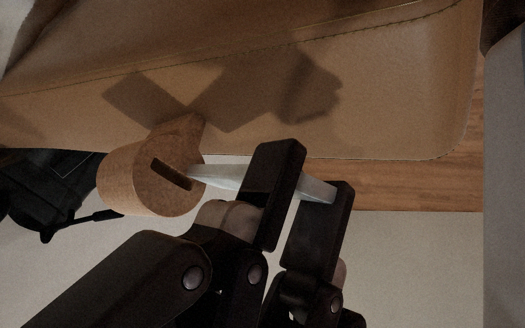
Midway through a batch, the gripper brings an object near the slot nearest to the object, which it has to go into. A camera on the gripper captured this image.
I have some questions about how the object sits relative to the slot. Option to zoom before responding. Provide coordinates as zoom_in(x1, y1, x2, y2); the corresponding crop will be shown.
zoom_in(130, 0, 420, 290)
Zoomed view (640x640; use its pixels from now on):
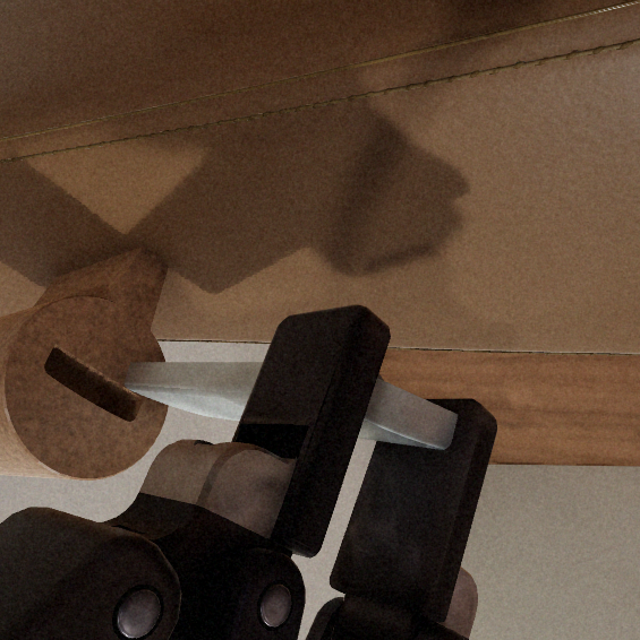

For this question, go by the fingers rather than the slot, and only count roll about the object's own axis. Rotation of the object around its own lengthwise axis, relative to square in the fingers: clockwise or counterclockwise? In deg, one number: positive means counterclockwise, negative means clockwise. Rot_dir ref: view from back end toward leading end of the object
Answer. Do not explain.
10

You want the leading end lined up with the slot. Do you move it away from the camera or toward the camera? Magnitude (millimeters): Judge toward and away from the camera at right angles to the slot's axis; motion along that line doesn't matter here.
toward, 20 mm

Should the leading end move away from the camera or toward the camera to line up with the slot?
toward

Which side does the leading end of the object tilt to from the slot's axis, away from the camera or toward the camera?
away

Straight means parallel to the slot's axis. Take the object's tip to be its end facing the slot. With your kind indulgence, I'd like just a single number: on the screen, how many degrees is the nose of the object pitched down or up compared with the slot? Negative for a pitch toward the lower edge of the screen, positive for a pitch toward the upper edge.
+4°

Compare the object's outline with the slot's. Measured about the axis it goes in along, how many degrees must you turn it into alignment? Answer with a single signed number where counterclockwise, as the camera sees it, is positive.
-10 degrees
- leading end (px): (172, 392)
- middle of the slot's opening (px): (95, 386)
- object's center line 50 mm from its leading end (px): (270, 400)
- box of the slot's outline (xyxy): [44, 343, 142, 420]
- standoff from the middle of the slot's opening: 6 mm
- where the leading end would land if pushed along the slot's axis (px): (159, 393)
